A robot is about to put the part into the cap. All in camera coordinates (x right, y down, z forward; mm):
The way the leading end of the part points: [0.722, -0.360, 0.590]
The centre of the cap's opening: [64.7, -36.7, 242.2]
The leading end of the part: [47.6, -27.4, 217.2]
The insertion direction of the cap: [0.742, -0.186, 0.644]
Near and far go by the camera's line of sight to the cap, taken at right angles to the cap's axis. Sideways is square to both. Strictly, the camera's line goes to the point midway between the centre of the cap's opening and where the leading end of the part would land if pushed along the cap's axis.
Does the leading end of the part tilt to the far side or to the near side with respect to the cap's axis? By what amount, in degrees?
near side, 2.0°
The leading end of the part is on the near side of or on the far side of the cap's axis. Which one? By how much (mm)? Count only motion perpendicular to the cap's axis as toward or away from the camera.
near side, 7.5 mm
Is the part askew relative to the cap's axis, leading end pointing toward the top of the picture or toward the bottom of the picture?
up
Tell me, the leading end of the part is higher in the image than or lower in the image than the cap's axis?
lower
